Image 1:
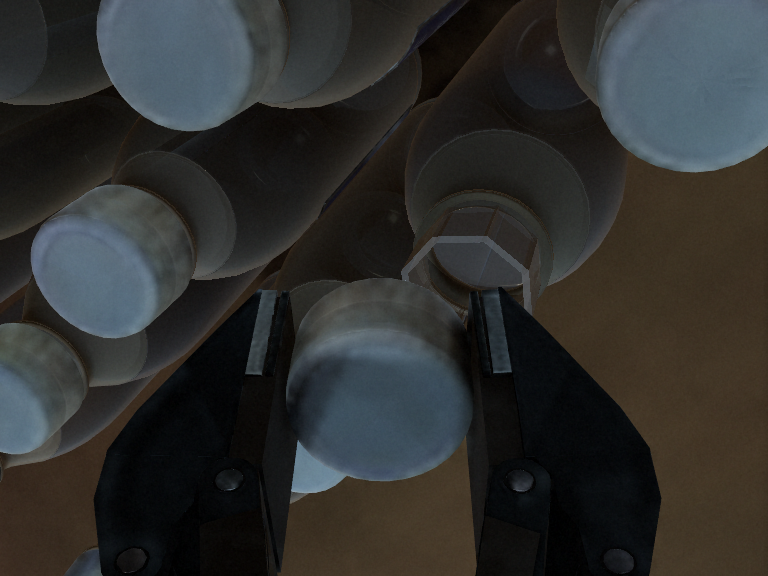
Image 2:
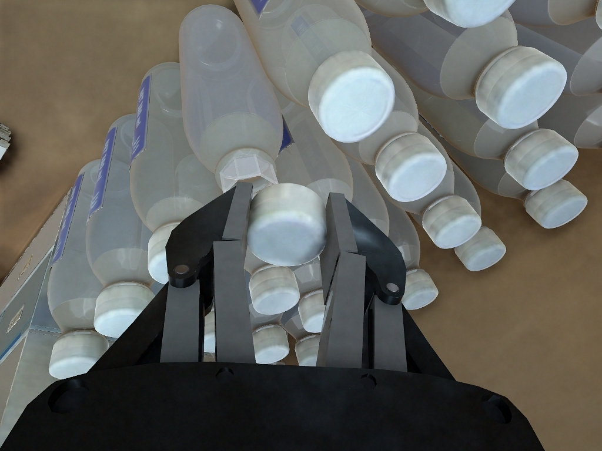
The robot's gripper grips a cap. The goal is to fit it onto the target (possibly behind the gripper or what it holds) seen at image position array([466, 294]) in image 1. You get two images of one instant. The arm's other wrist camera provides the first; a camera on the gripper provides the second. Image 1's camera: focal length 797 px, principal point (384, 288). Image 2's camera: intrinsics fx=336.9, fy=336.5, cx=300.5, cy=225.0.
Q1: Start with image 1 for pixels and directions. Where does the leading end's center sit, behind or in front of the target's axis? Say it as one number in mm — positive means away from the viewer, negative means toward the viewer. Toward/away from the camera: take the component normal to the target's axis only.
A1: 9
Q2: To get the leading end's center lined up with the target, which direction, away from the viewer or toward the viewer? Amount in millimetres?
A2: 9 mm toward
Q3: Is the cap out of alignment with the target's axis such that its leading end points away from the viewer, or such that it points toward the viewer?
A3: away
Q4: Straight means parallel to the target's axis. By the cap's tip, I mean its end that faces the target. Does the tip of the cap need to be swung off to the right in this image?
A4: Yes.
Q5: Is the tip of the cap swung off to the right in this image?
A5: No.
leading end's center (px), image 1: (382, 353)
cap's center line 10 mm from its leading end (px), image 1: (380, 385)
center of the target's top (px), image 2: (252, 196)
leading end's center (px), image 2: (287, 211)
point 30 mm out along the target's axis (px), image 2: (264, 245)
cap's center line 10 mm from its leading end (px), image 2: (286, 229)
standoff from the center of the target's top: 17 mm
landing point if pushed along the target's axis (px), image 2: (279, 186)
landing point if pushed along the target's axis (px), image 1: (405, 308)
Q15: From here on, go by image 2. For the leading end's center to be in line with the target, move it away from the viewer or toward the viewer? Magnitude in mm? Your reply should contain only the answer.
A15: 1 mm away
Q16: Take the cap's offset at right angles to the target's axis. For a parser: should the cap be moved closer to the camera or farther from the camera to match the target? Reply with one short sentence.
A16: It should be moved farther from the camera.
